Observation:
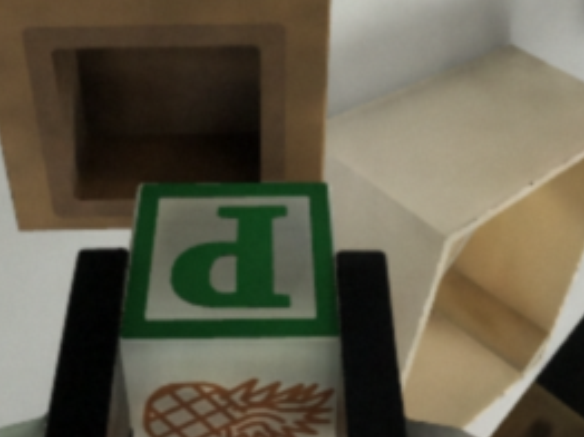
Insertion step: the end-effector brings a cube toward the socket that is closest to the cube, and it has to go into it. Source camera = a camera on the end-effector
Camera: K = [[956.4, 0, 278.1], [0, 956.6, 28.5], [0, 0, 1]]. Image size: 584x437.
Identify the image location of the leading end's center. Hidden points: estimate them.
[236, 246]
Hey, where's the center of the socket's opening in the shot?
[162, 127]
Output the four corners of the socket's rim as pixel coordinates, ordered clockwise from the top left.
[50, 48], [260, 44], [261, 196], [74, 200]
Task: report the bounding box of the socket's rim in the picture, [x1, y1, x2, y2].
[50, 44, 261, 200]
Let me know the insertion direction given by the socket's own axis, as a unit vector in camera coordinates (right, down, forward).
[-0.04, -0.56, 0.83]
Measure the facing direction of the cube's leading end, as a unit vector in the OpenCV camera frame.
[-0.02, -0.57, 0.82]
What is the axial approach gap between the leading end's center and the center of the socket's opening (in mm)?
16.8
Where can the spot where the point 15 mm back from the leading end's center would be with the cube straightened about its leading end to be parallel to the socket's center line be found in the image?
[236, 322]
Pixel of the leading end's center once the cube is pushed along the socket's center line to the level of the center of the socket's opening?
[236, 174]
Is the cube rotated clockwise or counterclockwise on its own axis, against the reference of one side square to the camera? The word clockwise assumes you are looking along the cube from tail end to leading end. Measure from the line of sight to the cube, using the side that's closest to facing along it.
counterclockwise
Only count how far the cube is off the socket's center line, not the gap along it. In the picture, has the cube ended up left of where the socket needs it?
No
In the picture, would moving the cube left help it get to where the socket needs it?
Yes
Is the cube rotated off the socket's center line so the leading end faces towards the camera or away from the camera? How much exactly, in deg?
1° towards
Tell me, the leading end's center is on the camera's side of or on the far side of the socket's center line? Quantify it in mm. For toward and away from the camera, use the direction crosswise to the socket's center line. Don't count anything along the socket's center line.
10.2 mm to the far side
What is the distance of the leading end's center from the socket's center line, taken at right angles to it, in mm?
16.7
